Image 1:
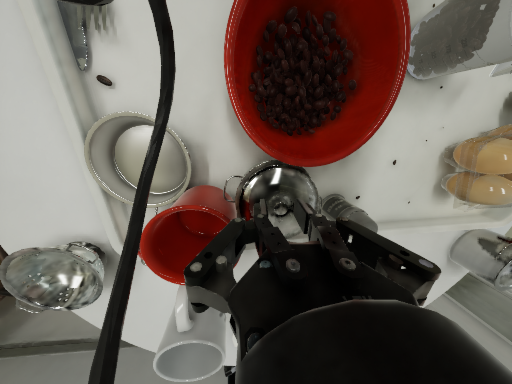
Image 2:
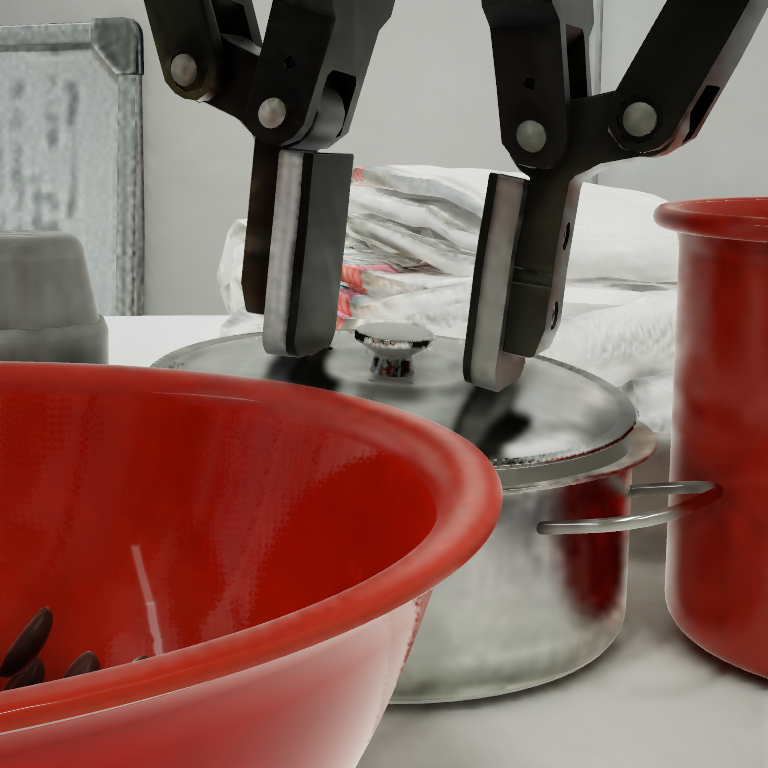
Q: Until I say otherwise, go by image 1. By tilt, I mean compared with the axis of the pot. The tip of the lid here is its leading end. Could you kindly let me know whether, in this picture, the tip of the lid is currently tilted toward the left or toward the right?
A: The tip is tilted toward the right.

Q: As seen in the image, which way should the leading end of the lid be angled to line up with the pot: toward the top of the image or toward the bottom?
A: top

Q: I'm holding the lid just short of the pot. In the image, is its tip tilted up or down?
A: Down

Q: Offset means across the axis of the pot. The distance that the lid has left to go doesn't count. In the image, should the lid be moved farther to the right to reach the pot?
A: No

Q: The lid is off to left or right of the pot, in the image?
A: Right

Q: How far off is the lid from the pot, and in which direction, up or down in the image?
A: 2.1 mm down

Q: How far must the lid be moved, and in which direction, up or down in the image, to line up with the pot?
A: 2.1 mm up
